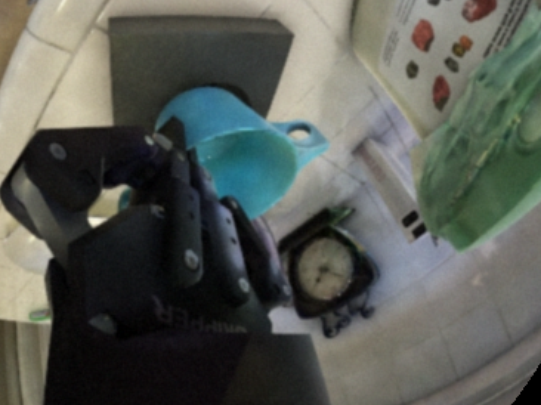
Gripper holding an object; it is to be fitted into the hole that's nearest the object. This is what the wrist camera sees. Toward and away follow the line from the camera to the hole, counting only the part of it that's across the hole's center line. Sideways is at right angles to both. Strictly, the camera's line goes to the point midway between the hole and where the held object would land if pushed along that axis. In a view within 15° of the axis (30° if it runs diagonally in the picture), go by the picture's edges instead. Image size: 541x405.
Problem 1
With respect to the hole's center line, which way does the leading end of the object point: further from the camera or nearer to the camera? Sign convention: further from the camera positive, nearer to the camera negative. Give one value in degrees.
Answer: 3.5
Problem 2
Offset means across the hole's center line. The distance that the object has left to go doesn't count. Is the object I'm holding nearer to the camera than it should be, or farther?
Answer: It's nearer than it should be.
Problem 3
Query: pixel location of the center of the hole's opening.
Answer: x=208, y=121
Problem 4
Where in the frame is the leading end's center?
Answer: x=199, y=123
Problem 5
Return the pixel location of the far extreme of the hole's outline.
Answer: x=219, y=148
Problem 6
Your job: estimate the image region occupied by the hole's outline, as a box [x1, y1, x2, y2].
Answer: [162, 82, 251, 153]
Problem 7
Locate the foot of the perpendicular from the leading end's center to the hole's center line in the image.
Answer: x=214, y=133
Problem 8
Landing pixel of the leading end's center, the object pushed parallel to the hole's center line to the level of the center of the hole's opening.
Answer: x=194, y=111
